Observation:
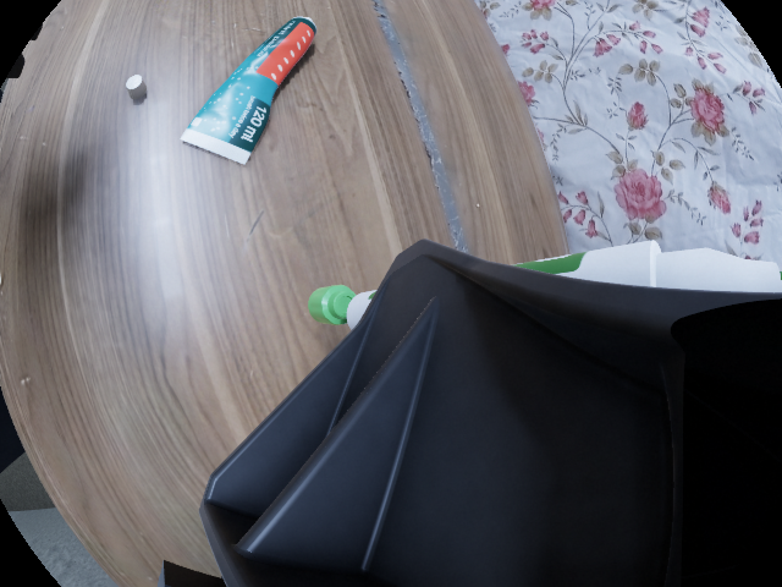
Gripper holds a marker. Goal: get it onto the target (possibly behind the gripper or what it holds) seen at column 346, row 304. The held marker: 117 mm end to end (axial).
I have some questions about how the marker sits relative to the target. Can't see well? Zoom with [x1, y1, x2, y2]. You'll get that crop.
[290, 240, 420, 370]
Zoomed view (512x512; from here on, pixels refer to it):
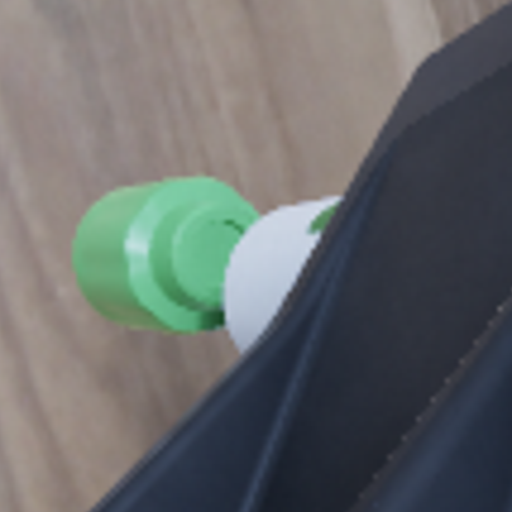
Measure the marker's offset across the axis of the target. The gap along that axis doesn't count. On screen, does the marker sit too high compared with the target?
No
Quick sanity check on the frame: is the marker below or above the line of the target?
Below
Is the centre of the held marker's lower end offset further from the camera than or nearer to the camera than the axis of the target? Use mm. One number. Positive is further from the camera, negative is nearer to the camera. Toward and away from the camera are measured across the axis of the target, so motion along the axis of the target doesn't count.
3.9
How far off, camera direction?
3.9 mm too far from the camera.
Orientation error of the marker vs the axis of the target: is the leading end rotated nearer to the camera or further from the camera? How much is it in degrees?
1° nearer
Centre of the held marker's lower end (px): (305, 296)
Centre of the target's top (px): (222, 254)
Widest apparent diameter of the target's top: 106 px
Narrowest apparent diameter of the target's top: 97 px
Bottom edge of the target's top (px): (222, 307)
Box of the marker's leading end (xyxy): [220, 205, 384, 388]
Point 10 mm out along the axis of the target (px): (261, 253)
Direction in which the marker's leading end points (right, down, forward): [-0.51, 0.07, 0.85]
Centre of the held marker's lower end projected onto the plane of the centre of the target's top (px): (257, 294)
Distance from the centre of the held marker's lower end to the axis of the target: 5.6 mm
